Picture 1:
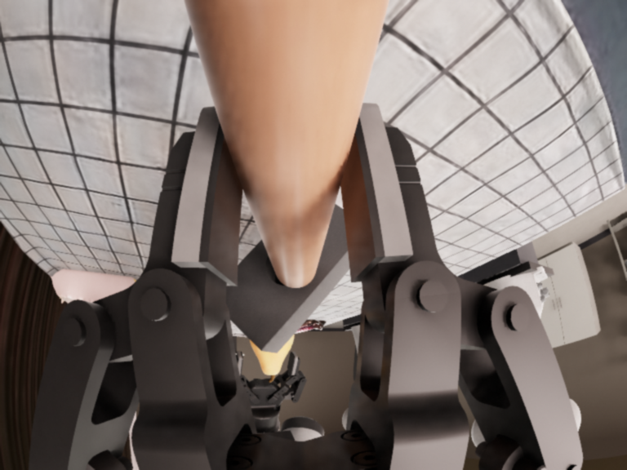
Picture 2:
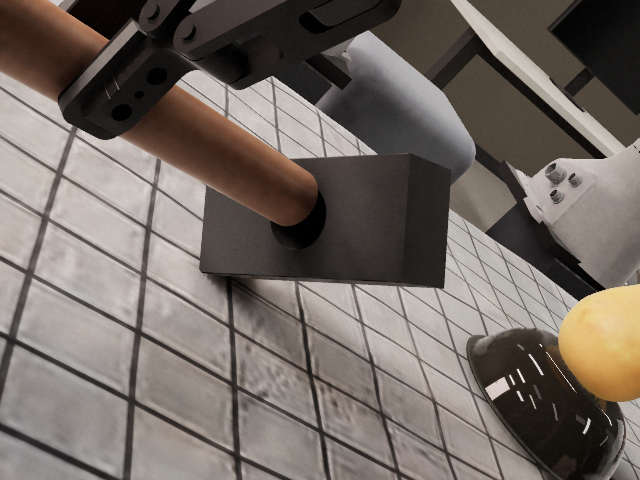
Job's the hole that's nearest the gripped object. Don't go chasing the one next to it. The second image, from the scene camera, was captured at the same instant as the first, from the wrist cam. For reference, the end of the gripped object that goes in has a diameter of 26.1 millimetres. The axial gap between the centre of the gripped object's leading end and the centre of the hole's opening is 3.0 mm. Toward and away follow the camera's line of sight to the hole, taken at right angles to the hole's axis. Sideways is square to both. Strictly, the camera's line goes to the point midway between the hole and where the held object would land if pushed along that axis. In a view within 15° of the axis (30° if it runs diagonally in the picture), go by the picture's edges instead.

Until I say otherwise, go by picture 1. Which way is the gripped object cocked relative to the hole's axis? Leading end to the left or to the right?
Left
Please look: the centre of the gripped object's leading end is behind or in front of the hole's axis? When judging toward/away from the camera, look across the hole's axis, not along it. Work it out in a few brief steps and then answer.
Picture 1: leading end at (295, 267), hole at (287, 263)
Picture 2: leading end at (293, 198), hole at (297, 215)
Let g be the gap along the axis, d the offset away from picture 1's camera, and s the offset to the right in picture 1
s ≈ 3.0 mm
In picture 1 it looks -4.8 mm out along the axis: 0.4 g + 0.92 d - 0.02 s = -4.8
In picture 2 it looks 3.3 mm out along the axis: 0.59 g + 0.14 d + 0.8 s = 3.3
Solving: g = 3.1 mm, d = -6.5 mm
Final answer: In front
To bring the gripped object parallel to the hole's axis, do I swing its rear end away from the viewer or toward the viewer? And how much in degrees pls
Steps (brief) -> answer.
If it were straight, the gripped object would be seen about 22° from end-on
It's seen about 12° from end-on
Its rear end leans 22 - 12 = 10° toward the viewer, so its leading end points away from the viewer
Final answer: 10° away
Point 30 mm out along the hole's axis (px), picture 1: (276, 245)
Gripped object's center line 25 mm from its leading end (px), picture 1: (295, 258)
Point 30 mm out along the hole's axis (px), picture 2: (255, 205)
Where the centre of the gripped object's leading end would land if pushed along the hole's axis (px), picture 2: (297, 199)
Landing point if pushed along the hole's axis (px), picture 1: (296, 269)
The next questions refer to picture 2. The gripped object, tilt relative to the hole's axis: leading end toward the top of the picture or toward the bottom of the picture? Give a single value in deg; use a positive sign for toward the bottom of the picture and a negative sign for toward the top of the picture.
+11
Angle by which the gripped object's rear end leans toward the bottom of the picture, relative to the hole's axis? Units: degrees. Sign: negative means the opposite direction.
-11
